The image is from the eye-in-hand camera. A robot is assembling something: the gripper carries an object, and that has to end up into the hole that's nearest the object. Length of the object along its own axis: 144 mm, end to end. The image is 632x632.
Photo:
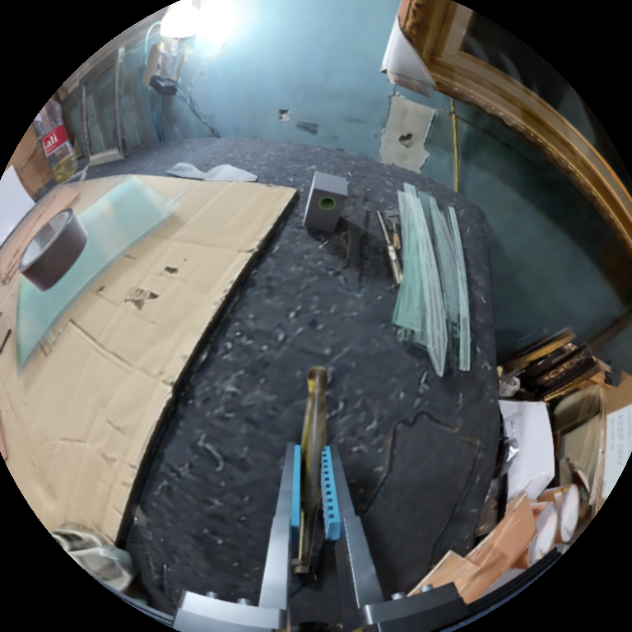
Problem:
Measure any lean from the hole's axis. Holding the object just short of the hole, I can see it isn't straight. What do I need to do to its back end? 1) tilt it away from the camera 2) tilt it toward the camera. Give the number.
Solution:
2
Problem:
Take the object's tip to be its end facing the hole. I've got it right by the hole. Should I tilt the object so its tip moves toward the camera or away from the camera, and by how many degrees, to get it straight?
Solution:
Tip away from the camera, 12°
